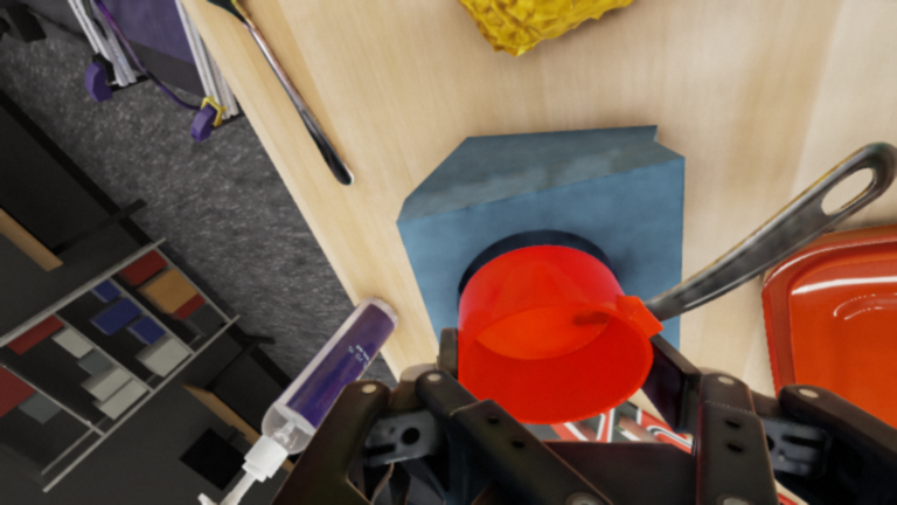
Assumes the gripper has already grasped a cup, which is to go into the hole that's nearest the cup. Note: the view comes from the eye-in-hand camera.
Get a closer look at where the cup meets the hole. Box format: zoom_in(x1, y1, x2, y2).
zoom_in(410, 160, 680, 430)
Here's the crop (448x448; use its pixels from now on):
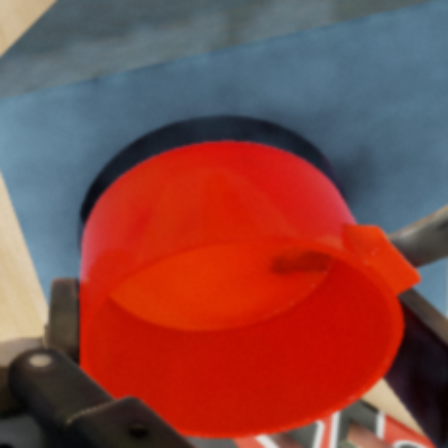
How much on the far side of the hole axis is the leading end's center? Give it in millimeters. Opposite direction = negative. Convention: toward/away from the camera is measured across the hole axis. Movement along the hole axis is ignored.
-1.0
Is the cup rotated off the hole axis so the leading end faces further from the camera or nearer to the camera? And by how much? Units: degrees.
7° nearer
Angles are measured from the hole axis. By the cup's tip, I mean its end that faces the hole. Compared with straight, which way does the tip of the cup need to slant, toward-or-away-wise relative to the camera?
Away from the camera
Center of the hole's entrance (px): [210, 236]
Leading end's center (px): [211, 243]
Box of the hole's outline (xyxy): [77, 115, 347, 335]
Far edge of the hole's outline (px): [237, 331]
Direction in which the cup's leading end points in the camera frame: [0.04, -0.59, 0.81]
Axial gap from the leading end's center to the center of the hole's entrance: 4.6 mm
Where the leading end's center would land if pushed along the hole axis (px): [208, 233]
